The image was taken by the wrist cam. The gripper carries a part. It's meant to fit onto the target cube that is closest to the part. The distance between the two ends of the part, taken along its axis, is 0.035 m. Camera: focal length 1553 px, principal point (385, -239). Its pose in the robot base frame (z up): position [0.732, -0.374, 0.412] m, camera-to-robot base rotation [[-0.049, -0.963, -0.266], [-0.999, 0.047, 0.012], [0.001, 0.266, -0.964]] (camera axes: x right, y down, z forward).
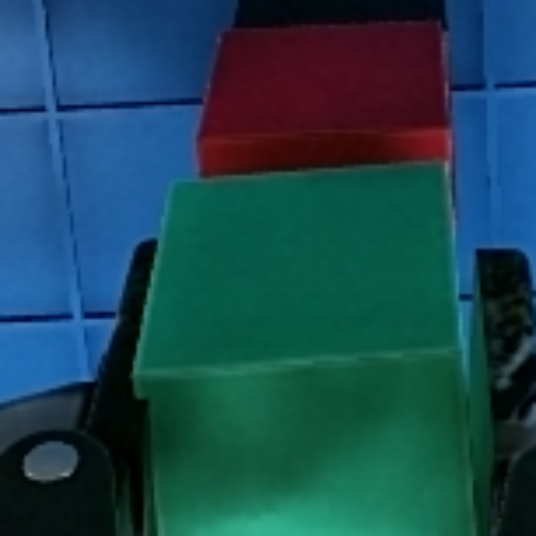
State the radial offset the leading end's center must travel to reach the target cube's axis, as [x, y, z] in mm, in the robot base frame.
[-4.3, -0.3, 0.0]
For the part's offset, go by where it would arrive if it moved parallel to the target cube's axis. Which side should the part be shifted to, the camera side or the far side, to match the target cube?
The far side, 4.3 mm.
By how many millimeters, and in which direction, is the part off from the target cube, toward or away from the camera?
4.3 mm toward the camera
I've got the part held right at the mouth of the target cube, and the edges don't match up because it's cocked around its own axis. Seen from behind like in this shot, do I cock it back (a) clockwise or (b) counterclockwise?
a
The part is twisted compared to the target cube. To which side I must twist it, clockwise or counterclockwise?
Clockwise
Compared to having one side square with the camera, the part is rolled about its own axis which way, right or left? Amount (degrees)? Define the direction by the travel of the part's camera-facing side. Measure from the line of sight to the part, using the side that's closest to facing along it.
Left, 7 degrees
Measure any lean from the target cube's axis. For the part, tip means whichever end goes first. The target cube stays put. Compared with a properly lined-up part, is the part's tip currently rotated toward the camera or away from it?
The tip is rotated 4° toward the camera.
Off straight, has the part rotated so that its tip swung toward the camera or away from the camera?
Toward the camera
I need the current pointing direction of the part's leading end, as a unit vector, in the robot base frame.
[0.07, 0.01, -1.00]
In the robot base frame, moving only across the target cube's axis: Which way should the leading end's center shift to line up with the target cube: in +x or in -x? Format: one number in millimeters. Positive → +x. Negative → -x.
-4.3
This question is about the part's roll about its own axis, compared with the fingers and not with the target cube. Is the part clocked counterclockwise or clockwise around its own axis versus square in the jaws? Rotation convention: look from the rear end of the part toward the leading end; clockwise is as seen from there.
Counterclockwise
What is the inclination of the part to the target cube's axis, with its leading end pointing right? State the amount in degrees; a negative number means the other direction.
-1
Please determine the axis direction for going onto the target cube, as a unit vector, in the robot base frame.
[0.00, 0.00, -1.00]
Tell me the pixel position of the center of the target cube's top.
(329, 246)
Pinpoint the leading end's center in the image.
(321, 283)
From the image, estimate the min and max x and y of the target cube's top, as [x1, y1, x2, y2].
[193, 126, 460, 360]
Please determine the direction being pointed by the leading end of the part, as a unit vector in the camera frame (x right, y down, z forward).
[-0.01, -0.33, 0.94]
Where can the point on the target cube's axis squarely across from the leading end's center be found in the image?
(325, 312)
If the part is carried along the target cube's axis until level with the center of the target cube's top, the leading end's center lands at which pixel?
(325, 218)
